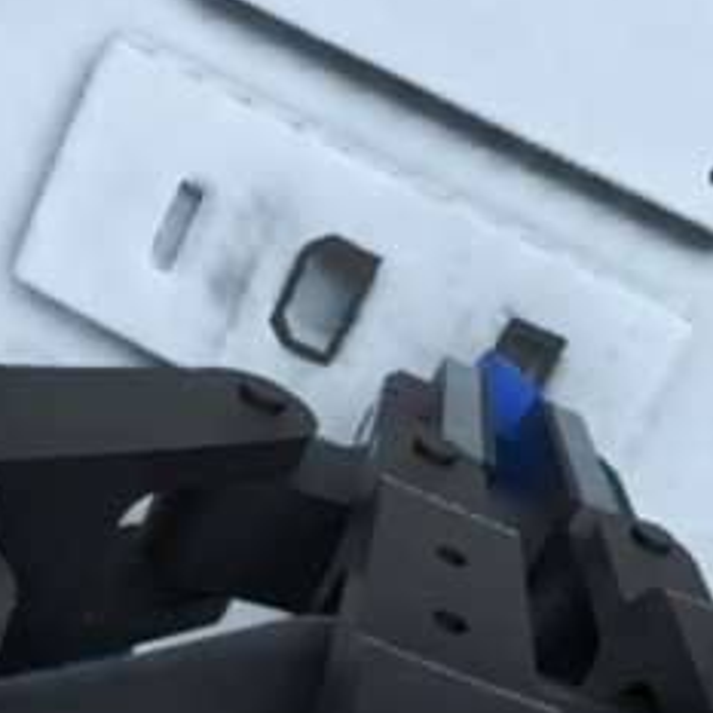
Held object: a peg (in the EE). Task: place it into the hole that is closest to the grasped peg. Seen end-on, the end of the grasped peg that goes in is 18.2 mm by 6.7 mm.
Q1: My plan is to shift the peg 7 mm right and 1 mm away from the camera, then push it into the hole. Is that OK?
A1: Not yet. Twist the peg 12° counterclockwise, as seen from its rear end. Then make that move, and guide it straight in.
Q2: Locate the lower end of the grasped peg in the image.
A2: (471, 399)
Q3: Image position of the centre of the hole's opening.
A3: (509, 386)
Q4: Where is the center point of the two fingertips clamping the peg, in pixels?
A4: (481, 459)
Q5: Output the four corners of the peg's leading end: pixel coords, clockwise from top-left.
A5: (489, 347), (520, 370), (453, 449), (422, 427)
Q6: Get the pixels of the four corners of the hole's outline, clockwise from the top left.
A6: (515, 331), (553, 348), (503, 439), (465, 422)
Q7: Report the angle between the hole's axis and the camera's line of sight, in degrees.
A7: 20°
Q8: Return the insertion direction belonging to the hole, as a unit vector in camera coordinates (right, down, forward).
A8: [0.02, -0.07, 1.00]
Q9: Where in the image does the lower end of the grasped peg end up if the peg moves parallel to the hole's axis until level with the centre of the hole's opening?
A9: (470, 384)
